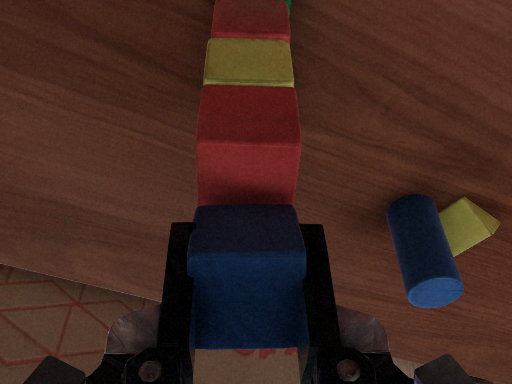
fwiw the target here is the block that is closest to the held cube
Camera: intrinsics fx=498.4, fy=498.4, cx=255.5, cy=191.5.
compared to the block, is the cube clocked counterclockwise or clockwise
counterclockwise

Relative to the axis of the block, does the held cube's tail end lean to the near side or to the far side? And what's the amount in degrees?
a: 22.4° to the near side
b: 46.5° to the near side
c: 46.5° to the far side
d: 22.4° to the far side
a

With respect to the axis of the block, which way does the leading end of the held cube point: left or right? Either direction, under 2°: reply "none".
none

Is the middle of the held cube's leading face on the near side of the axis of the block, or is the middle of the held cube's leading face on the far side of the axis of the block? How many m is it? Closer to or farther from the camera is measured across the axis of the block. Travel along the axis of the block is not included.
far side, 0.004 m

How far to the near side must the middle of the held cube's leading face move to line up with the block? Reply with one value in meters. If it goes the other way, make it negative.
+0.004

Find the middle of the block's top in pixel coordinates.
(244, 217)

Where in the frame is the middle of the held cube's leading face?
(245, 245)

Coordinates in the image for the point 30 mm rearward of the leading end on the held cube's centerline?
(246, 303)

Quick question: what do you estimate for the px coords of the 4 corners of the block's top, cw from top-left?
(193, 142), (302, 146), (283, 274), (200, 273)

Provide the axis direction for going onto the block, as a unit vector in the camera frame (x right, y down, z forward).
[-0.01, -0.71, 0.70]

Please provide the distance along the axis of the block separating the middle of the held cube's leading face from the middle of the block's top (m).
0.008 m

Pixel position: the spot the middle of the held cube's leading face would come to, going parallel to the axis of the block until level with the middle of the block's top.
(245, 226)

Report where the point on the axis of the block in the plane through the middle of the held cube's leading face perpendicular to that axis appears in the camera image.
(244, 236)
